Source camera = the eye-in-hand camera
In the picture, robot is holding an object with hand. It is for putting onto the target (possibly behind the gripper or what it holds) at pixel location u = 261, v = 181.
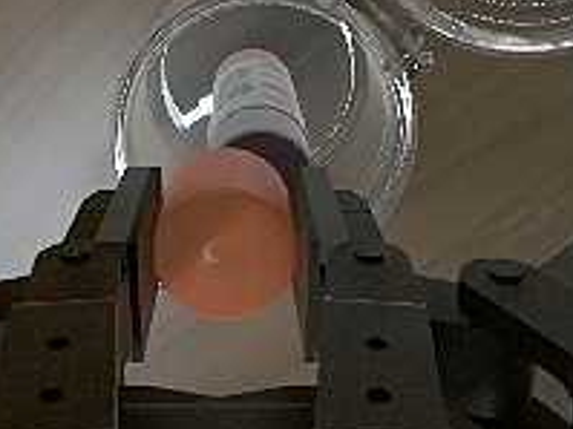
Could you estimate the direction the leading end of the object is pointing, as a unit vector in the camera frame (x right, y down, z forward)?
[-0.01, -0.32, 0.95]
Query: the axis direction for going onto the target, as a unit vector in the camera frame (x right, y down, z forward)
[-0.01, -0.32, 0.95]
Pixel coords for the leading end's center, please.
(226, 208)
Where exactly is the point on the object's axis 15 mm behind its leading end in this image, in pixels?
(225, 236)
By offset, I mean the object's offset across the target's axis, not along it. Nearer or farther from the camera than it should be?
farther
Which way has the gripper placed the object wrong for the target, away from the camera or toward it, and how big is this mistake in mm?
Away from the camera, 1.8 mm.
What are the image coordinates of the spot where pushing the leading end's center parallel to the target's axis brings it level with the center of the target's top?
(227, 189)
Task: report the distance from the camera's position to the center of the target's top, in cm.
17.7 cm
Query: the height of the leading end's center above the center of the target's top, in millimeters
11.6 mm
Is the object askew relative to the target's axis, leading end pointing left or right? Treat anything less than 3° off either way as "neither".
neither
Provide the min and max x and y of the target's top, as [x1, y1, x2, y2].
[206, 128, 316, 231]
